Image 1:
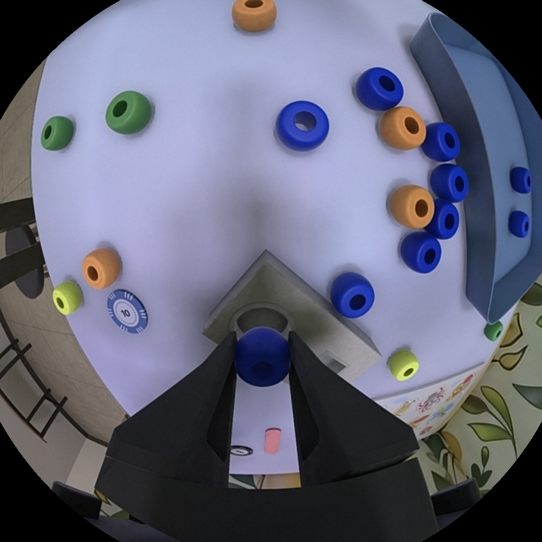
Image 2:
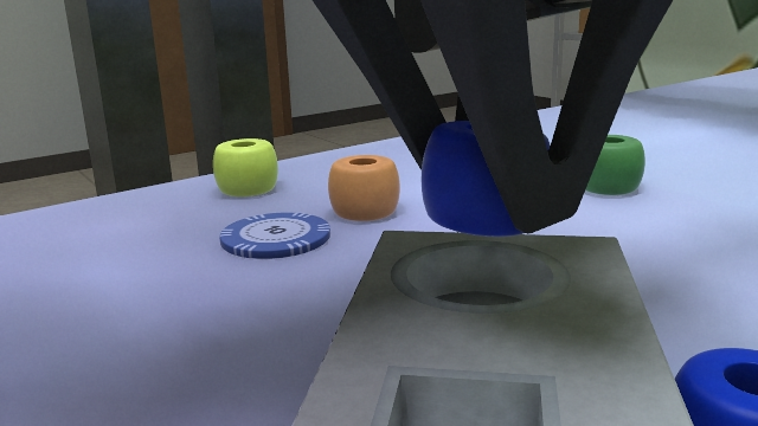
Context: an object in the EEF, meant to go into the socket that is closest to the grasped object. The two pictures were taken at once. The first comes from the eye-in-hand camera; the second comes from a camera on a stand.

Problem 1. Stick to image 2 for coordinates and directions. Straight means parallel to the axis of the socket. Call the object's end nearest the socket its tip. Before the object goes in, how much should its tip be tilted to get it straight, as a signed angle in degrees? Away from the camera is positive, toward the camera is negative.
+3°

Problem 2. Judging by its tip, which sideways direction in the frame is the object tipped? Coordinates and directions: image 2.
Left
